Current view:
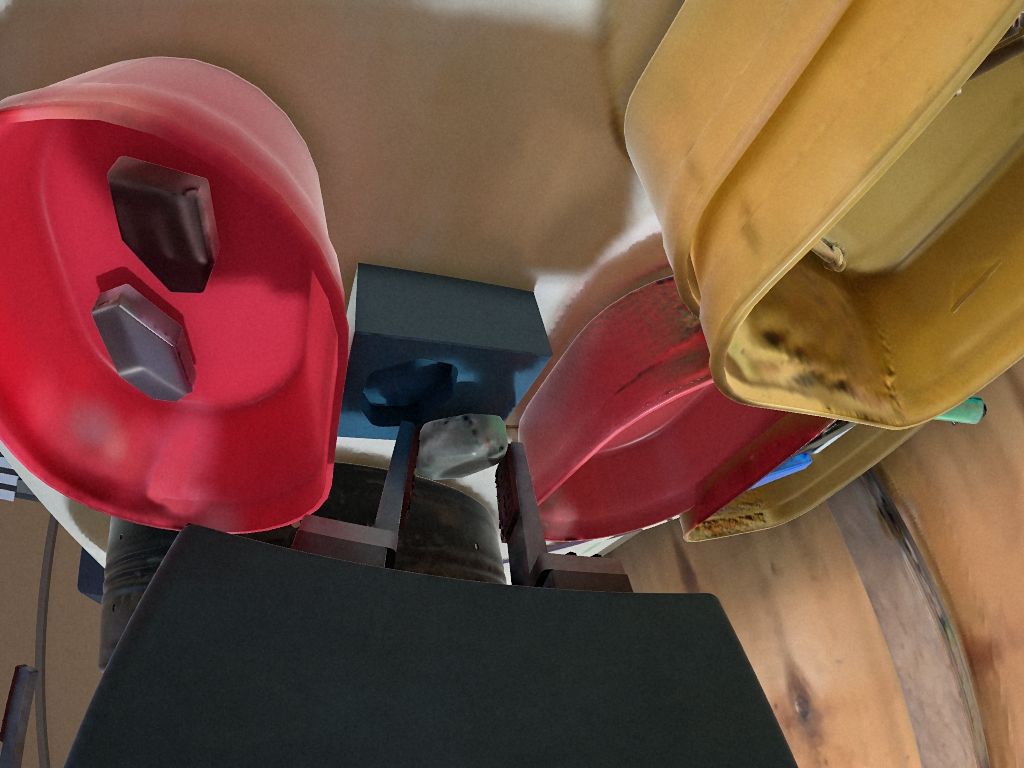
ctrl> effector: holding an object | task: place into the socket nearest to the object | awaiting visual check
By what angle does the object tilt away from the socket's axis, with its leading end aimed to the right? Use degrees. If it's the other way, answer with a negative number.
+2
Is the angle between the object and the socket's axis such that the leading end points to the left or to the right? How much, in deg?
2 degrees right
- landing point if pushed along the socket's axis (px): (454, 416)
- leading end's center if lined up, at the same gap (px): (408, 410)
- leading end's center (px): (456, 429)
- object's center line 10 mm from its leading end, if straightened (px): (459, 450)
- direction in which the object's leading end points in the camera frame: [-0.13, -0.91, 0.39]
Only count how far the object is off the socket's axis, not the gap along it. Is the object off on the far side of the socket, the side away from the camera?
Yes
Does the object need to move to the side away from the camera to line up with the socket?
No
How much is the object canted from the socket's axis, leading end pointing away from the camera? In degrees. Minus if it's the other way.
-12
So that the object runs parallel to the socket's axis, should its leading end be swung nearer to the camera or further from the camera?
further
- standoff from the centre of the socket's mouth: 6.1 mm
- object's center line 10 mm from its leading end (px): (458, 452)
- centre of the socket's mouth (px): (407, 396)
